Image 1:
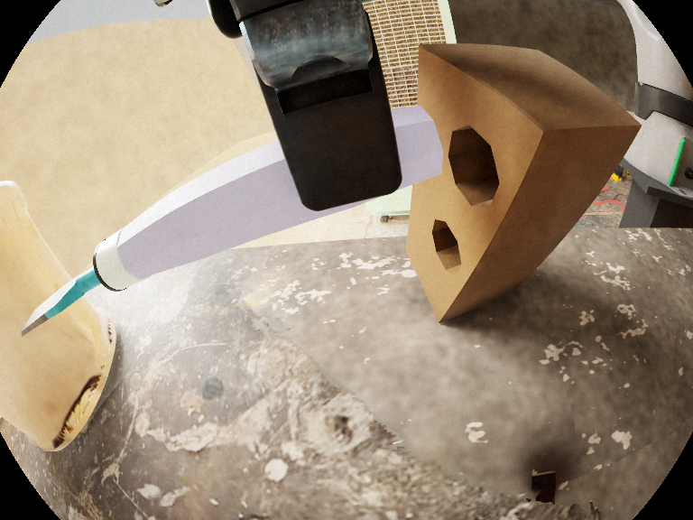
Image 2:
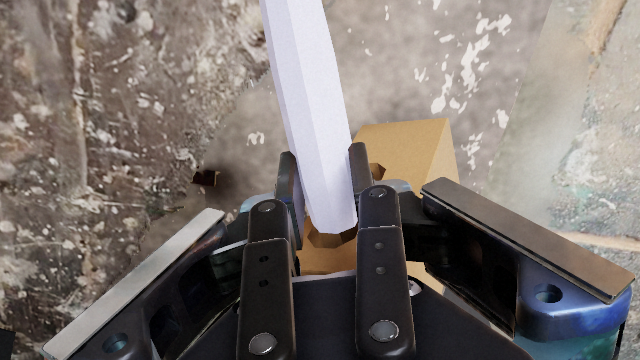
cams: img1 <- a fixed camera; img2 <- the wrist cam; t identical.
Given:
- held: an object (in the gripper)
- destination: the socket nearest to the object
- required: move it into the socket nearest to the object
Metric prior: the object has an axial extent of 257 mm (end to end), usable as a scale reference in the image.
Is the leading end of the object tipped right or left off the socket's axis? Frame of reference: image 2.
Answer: left
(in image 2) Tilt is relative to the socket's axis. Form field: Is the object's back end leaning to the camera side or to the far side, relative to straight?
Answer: The back end leans 2° to the far side.
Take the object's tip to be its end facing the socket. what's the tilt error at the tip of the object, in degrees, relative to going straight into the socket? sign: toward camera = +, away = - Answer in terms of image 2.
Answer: +2°
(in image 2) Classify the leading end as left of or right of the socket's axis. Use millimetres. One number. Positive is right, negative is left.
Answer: 2.5
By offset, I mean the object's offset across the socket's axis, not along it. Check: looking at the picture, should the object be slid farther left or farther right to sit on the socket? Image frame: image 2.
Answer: Farther left
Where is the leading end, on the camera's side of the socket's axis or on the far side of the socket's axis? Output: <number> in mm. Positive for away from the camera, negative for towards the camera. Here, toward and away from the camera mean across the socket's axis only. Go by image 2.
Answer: -9.3
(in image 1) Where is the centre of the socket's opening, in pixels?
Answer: [470, 167]
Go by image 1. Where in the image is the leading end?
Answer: [426, 141]
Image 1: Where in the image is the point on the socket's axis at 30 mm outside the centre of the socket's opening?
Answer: [372, 193]
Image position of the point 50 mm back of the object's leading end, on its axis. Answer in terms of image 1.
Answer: [248, 198]
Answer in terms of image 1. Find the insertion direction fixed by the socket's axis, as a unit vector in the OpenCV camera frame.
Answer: [0.95, -0.31, 0.03]
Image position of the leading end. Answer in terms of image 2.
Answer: [336, 220]
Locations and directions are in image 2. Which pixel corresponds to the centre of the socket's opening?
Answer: [333, 230]
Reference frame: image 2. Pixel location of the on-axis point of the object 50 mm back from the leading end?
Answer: [312, 107]
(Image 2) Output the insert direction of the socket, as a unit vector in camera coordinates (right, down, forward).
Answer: [0.28, 0.82, 0.50]
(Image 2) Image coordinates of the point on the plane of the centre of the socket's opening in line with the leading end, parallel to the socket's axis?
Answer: [343, 240]
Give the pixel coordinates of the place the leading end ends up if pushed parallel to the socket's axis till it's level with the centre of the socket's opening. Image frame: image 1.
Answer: [461, 135]
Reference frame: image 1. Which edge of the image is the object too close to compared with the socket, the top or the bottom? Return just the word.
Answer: top
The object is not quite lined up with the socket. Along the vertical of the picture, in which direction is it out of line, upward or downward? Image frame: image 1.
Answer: Upward
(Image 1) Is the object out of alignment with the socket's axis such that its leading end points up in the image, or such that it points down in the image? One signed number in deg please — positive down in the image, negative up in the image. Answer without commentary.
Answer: -1
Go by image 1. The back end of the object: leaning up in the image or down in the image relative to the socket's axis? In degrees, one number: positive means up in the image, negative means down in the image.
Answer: -1
